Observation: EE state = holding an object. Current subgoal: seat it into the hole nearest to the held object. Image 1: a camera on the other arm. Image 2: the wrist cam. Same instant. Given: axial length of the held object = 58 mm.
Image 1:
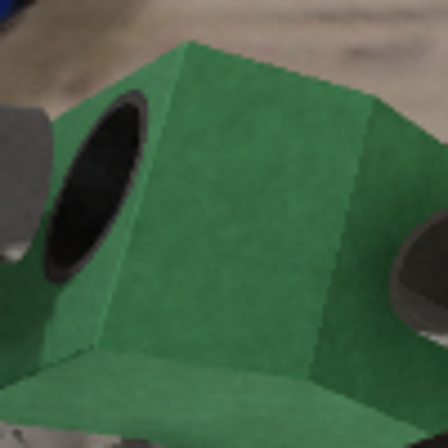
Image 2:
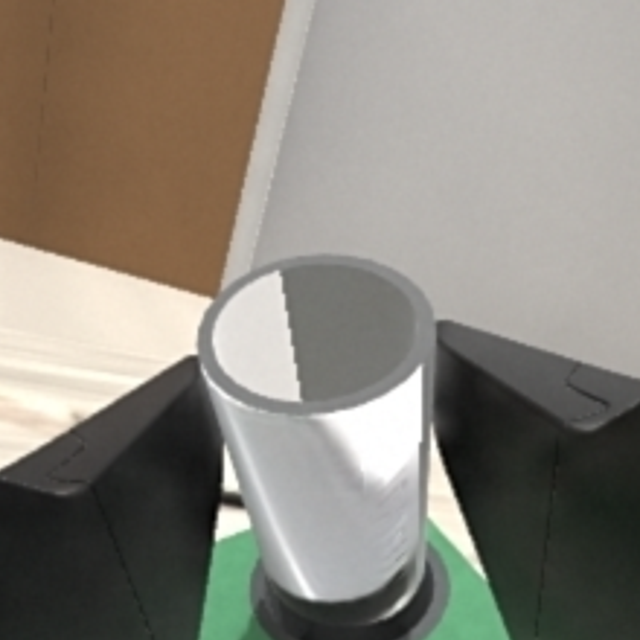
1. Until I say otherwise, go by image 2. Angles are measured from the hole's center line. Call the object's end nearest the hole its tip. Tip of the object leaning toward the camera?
No

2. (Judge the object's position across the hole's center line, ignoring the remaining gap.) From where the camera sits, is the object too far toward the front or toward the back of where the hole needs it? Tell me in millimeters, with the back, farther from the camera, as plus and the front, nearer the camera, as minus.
-3.0 mm

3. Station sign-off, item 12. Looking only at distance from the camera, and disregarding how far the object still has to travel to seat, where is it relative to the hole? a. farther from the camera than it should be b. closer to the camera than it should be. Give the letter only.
b

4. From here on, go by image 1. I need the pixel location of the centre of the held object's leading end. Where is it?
[26, 184]

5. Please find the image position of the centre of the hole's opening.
[95, 185]

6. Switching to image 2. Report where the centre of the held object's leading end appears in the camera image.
[342, 554]

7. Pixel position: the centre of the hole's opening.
[346, 580]

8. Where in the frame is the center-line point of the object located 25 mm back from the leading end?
[332, 477]

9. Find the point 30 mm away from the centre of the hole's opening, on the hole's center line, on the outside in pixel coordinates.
[332, 475]

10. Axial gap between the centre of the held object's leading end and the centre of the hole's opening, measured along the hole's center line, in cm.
1.14 cm

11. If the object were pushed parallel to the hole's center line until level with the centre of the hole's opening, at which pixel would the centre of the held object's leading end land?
[347, 591]

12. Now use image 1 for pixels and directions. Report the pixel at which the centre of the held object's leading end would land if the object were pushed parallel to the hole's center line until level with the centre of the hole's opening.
[89, 197]
